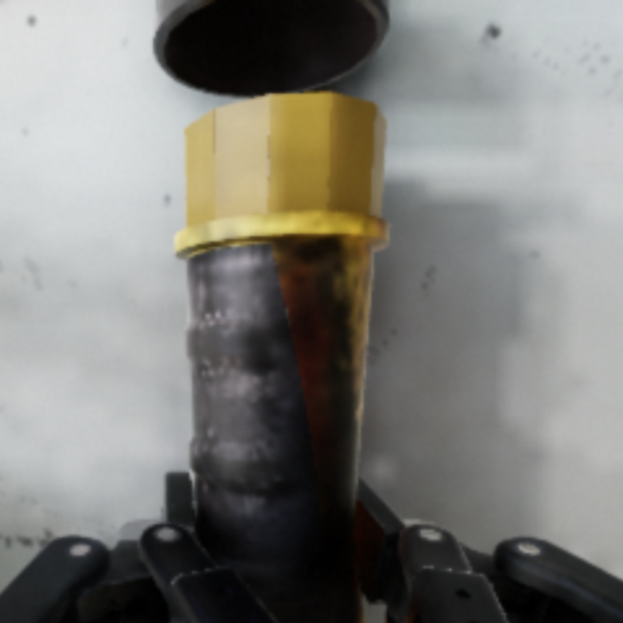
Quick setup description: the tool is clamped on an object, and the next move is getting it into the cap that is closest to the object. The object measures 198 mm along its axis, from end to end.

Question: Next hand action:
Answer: Move the object 4 mm left and 1 mm to the far side. Then slide it straight in.
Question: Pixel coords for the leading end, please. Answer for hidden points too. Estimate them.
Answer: (280, 134)
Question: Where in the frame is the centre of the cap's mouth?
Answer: (266, 50)
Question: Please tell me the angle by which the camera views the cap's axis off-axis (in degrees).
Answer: 66.6°
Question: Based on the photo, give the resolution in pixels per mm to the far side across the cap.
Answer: 2.2
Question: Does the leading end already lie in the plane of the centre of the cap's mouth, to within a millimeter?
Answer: No
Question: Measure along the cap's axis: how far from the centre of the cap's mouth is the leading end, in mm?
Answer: 18 mm
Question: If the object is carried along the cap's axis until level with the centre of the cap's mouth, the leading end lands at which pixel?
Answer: (283, 47)
